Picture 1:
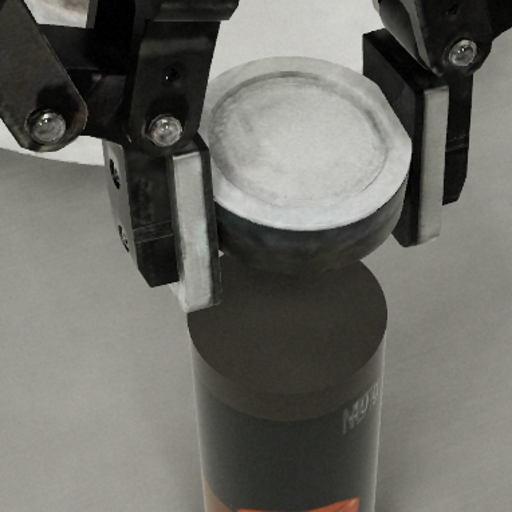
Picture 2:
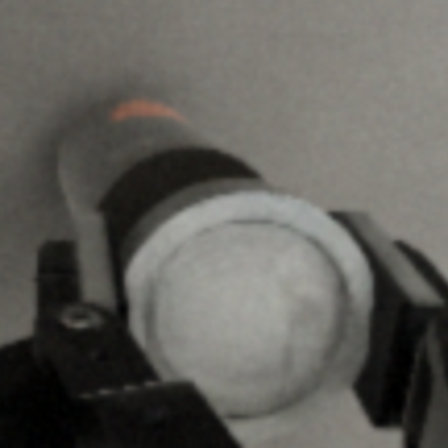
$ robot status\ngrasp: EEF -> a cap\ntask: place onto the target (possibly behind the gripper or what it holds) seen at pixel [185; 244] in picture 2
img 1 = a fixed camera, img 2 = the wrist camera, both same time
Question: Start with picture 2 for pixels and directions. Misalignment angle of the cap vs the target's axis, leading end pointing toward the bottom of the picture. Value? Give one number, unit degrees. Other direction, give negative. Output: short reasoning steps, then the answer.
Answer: Leading end at [228, 298]
10 mm back along its center line: [241, 317]
If it were straight, that would be at [244, 320]
The difference has a component of 3.1 px toward the top of the picture
At about 6.03 px/mm, that's 3.1 / 6.03 = 0.5 mm
Its rear end leans asin(0.5 / 10) = 3° that way, so its leading end points toward the bottom of the picture
=> 3
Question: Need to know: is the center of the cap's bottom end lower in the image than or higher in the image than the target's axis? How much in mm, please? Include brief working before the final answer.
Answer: Leading end at [228, 298], target at [185, 244]
Gap along the axis ≈ 38.1 mm
Pushed straight on, it lands at [183, 237]
Its miss has a component of 7.0 px toward the top of the picture
Scale that way ≈ 4.7 px/mm
Offset = 7.0 / 4.7 = 1.5 mm
=> 1.5 mm higher
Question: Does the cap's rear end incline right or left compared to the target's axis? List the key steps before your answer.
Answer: Leading end at [228, 298]
10 mm back along its center line: [241, 317]
If it were straight, that would be at [244, 320]
The difference has a component of 3.6 px left
At about 6.36 px/mm, that's 3.6 / 6.36 = 0.6 mm
Its rear end leans asin(0.6 / 10) = 3° that way, so its leading end points right
=> Left
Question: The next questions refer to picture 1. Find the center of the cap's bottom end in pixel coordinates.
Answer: [292, 186]
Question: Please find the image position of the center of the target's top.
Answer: [287, 311]
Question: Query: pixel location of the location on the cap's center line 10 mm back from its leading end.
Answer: [296, 148]
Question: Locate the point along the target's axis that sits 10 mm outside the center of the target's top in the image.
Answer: [287, 280]
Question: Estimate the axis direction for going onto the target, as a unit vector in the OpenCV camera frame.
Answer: [-0.04, 0.62, 0.78]
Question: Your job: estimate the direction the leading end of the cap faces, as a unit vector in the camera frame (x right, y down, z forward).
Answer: [-0.11, 0.60, 0.79]
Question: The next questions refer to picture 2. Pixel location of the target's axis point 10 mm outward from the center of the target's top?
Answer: [196, 258]
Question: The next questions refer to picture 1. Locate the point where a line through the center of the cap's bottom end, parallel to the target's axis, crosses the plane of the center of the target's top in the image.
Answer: [293, 316]
